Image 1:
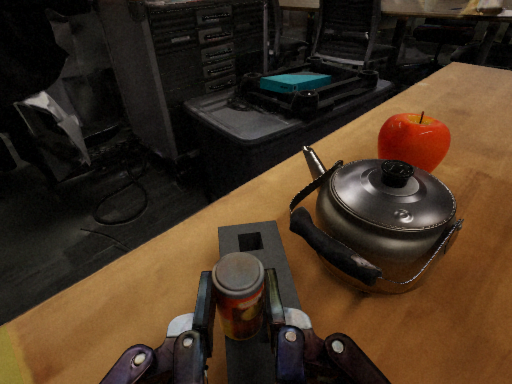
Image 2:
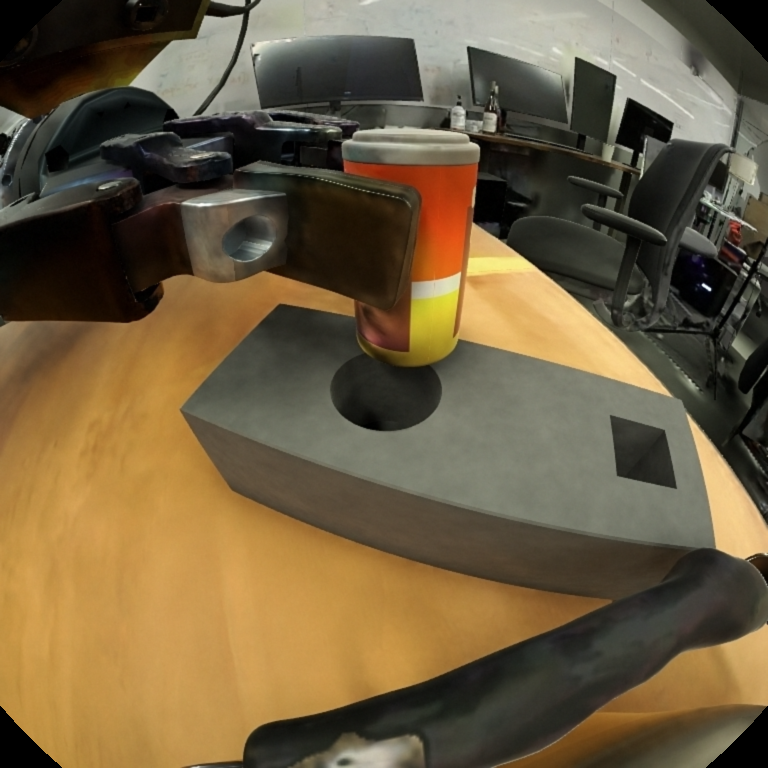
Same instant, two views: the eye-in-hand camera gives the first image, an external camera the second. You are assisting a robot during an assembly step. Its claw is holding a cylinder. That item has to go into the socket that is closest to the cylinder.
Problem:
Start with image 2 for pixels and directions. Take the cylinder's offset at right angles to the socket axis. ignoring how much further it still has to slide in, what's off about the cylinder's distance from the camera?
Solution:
it's too far

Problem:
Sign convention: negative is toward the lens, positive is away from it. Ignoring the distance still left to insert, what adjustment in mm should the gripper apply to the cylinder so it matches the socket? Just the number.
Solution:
-13.9

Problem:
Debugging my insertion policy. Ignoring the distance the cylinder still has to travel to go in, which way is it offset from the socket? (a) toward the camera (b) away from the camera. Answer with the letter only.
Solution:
b

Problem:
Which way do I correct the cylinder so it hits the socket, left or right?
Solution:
left

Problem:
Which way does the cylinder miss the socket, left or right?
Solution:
right
